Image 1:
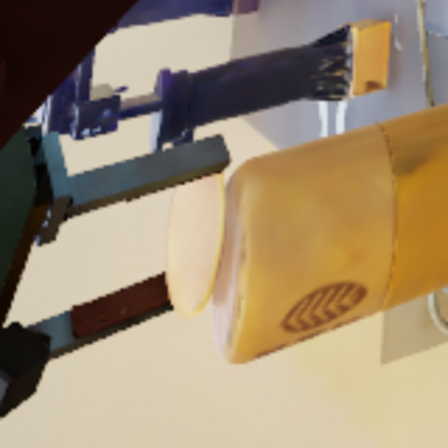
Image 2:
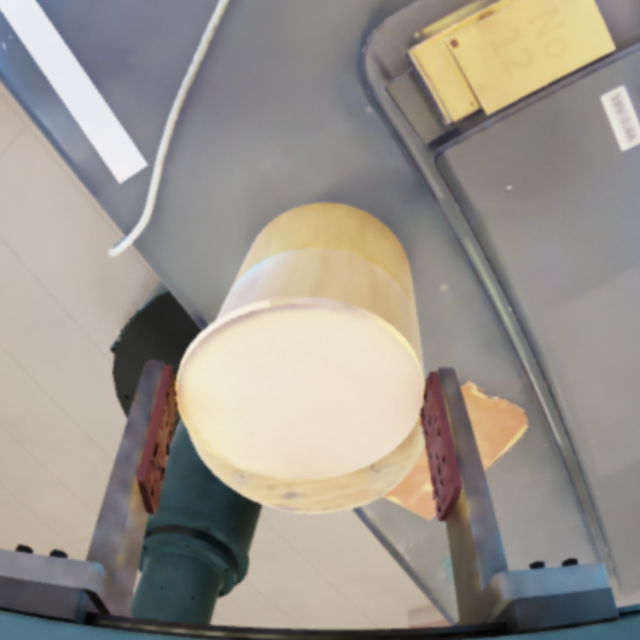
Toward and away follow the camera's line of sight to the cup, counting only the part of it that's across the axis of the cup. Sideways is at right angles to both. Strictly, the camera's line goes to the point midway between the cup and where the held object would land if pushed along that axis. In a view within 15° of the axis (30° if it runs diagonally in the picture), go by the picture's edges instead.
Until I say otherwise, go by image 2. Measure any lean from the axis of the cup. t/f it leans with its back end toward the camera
false
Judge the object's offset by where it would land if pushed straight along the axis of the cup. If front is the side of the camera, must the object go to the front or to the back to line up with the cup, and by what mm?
To the back, 25 mm.
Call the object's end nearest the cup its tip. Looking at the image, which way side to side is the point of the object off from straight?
Left
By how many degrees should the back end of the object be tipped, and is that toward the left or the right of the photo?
7°, toward the left.
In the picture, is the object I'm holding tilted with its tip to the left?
Yes
